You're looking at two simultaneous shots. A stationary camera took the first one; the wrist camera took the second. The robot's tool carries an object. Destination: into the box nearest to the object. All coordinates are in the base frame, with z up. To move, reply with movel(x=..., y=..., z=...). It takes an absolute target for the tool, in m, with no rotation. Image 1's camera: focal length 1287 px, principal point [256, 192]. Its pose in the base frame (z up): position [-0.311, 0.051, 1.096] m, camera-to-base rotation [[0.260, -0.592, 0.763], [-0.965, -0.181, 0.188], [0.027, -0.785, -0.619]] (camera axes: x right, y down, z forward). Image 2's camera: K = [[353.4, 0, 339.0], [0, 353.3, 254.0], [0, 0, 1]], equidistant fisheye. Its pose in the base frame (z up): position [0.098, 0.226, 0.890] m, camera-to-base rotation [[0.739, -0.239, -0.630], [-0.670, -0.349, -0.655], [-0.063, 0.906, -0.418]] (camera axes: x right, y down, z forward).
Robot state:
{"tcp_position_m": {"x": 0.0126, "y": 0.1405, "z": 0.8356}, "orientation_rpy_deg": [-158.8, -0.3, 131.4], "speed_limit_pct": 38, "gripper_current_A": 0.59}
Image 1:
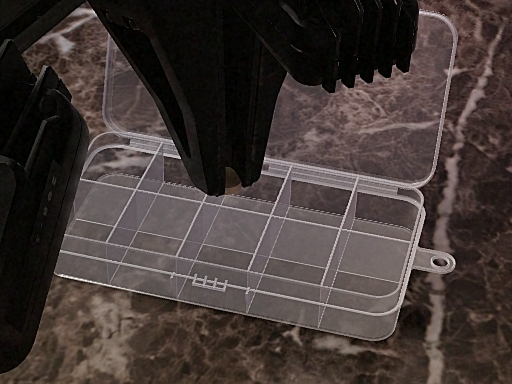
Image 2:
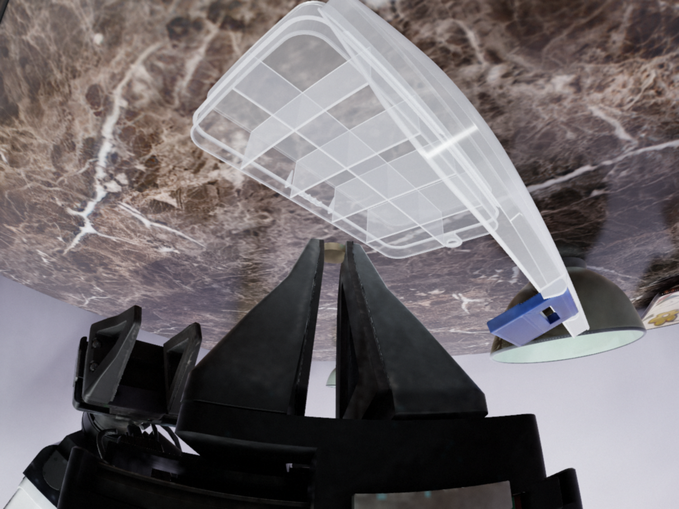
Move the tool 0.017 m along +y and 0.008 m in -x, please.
movel(x=0.0046, y=0.1575, z=0.8356)
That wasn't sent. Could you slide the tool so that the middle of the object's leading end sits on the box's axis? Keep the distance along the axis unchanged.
movel(x=0.0129, y=0.1404, z=0.8356)
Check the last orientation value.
[-158.8, -0.3, 131.4]
